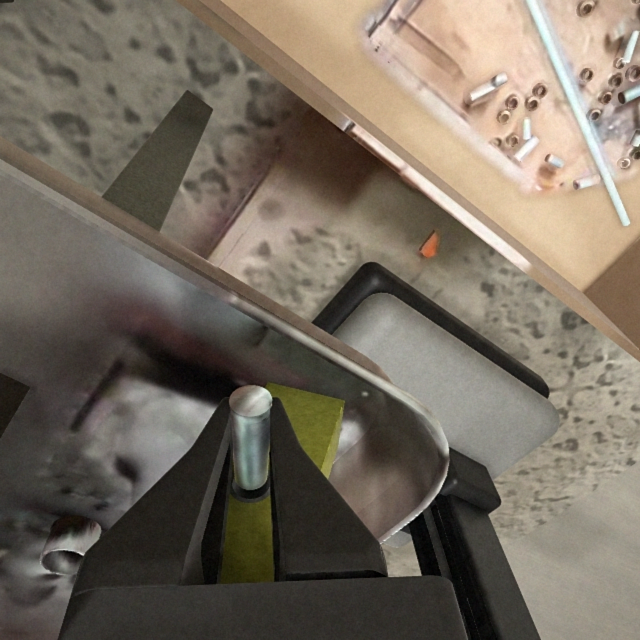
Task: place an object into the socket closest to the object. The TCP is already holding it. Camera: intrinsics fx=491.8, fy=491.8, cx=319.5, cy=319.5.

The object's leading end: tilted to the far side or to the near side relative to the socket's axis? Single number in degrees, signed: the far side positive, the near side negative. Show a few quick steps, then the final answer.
If it were straight, the object would be seen about 39° from end-on
It's seen about 35° from end-on
Its back end leans 39 - 35 = 4° to the near side, so its leading end points to the far side
Answer: +4
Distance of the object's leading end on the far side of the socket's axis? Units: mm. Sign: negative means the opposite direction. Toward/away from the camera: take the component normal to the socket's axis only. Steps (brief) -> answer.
Leading end at [251, 476], socket at [251, 482]
Gap along the axis ≈ 7.8 mm
Pushed straight in, it lands at [251, 490]
Its miss has a component of 7.3 px to the near side
Scale that way ≈ 2.19 px/mm
Offset = 7.3 / 2.19 = 3.3 mm
Answer: -3.3
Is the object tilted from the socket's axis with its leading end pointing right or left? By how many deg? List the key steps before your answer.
Leading end at [251, 476]
30 mm back along its center line: [250, 422]
If it were straight, that would be at [251, 417]
The difference has a component of 0.5 px left
At about 3.03 px/mm, that's 0.5 / 3.03 = 0.2 mm
Its back end leans asin(0.2 / 30) = 0° that way
Answer: 0°
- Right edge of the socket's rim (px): [270, 482]
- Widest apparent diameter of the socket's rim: 38 px
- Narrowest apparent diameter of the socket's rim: 31 px
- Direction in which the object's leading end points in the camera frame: [-0.08, 0.79, 0.60]
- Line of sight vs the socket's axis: 38°
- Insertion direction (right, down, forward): [-0.08, 0.83, 0.55]
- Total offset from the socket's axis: 3.3 mm
